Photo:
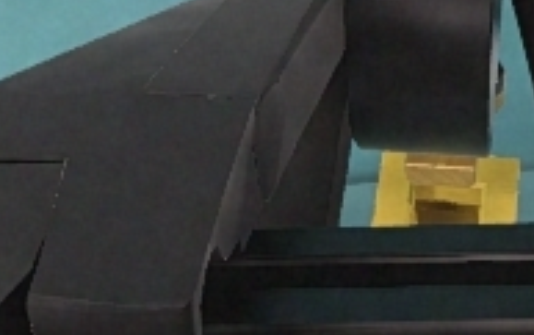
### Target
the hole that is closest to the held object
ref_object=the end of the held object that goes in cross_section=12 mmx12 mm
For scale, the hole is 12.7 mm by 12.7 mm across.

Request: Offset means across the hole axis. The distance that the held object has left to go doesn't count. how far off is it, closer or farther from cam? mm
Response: farther, 4.0 mm
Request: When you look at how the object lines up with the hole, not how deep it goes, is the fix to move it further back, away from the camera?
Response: No
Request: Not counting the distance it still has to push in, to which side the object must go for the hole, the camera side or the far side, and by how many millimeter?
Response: To the camera side, 4.0 mm.
